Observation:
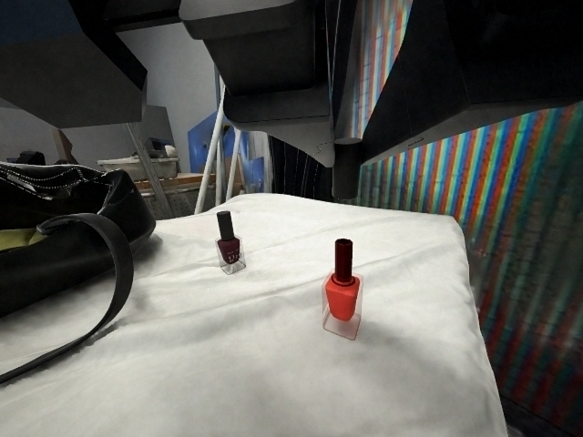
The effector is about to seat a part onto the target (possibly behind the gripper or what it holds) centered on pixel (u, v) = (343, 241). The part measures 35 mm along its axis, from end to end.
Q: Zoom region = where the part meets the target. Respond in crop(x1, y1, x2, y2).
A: crop(210, 80, 400, 270)
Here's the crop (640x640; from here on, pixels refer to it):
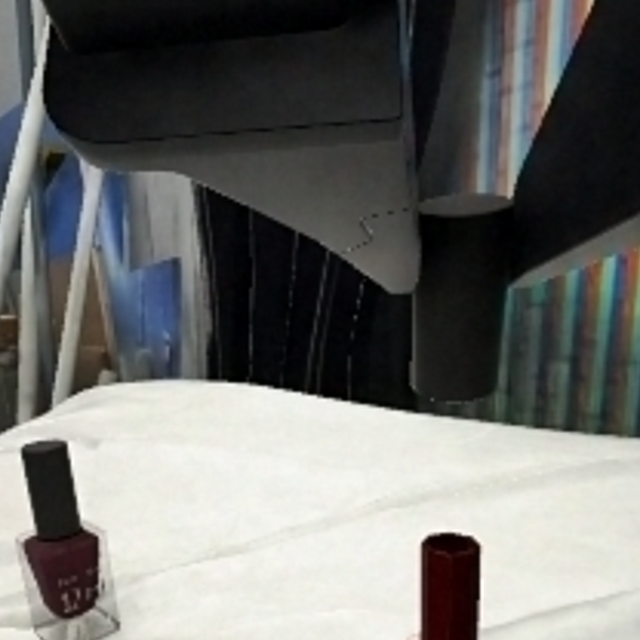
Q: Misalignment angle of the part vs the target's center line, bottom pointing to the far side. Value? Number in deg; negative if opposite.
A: 16
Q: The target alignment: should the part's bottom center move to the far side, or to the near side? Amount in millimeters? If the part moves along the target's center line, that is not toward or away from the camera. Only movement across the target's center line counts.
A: near side, 0.6 mm
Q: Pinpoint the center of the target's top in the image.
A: x=450, y=543
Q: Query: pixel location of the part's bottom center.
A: x=454, y=383
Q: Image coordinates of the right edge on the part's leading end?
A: x=498, y=384
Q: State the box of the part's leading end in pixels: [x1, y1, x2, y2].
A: [412, 366, 498, 403]
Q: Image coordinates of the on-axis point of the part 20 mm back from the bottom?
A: x=459, y=286
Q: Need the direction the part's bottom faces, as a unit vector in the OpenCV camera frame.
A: [0.11, 0.83, 0.54]
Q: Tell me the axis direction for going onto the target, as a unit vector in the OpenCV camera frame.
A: [0.07, 0.95, 0.30]
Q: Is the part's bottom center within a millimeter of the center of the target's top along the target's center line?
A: no
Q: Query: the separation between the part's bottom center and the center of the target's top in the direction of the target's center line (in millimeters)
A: 35.1 mm
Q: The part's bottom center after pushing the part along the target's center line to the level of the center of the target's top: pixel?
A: x=451, y=542
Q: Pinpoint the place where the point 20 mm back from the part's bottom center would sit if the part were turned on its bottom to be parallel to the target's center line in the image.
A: x=456, y=281
